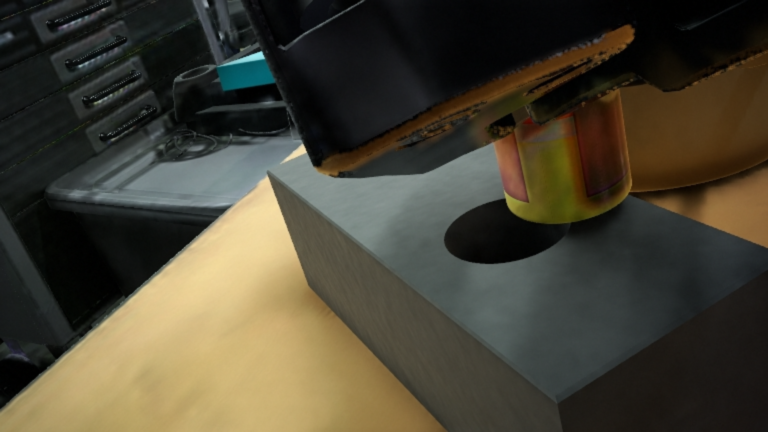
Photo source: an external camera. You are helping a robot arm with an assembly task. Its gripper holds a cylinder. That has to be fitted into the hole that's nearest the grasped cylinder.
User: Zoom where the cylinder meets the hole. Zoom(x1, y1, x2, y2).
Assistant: zoom(320, 0, 750, 430)
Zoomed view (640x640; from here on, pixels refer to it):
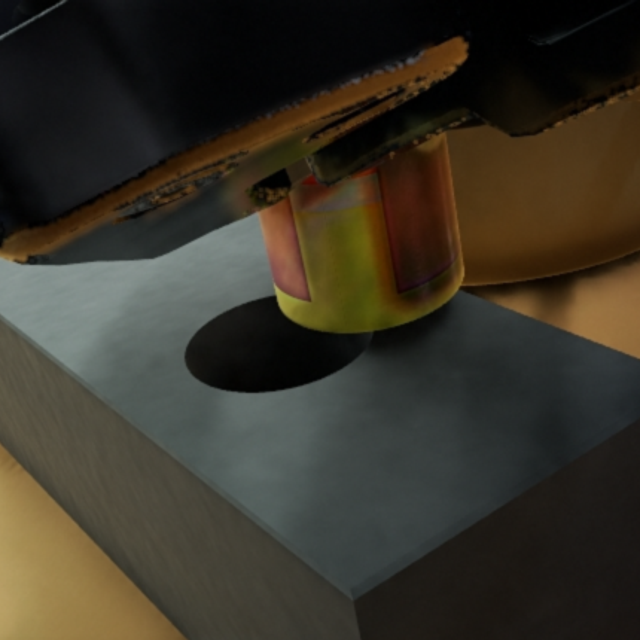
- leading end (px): (369, 288)
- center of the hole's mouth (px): (277, 339)
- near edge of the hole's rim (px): (282, 390)
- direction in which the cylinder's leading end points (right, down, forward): [0.27, 0.86, 0.44]
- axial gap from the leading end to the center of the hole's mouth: 3 mm
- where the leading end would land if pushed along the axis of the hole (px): (372, 303)
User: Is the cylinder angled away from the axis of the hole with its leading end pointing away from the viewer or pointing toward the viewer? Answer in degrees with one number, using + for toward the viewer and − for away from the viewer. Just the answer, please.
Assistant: +1
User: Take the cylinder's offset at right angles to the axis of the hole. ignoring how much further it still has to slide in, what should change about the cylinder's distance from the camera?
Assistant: make it closer
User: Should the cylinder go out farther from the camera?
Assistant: No
